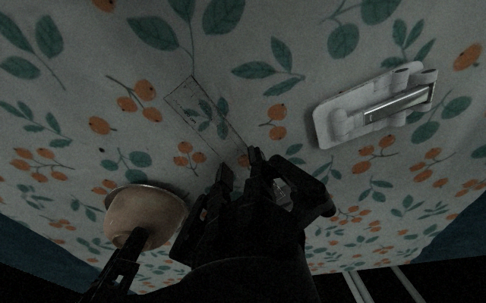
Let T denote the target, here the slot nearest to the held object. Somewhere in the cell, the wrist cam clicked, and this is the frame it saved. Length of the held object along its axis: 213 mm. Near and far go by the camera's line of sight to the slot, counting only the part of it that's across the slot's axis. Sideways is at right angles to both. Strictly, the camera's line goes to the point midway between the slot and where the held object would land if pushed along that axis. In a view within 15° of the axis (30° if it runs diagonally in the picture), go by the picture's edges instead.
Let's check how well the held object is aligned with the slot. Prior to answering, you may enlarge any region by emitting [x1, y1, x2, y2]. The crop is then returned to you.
[220, 140, 320, 240]
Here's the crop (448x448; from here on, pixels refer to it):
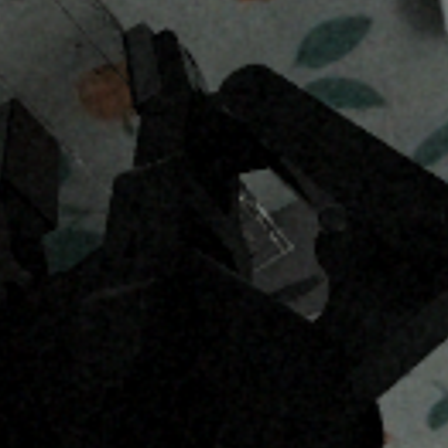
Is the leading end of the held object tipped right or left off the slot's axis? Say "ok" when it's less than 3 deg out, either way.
ok
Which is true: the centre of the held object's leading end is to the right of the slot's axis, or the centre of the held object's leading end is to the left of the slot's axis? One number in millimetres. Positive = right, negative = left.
0.0
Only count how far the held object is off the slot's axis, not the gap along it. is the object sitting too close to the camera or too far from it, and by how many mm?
too far from the camera, 13.4 mm
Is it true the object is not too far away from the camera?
No
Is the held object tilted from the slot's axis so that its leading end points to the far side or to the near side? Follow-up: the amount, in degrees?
far side, 0.8 deg
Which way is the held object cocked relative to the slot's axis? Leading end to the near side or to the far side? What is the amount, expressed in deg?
far side, 0.8 deg
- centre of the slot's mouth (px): x=273, y=300
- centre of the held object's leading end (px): x=251, y=274
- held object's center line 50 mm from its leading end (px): x=183, y=196
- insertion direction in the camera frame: [0.55, 0.70, 0.45]
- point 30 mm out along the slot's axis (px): x=234, y=253
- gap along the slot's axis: 1.3 mm
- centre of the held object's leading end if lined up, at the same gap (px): x=272, y=298
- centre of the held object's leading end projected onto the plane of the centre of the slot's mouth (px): x=253, y=276
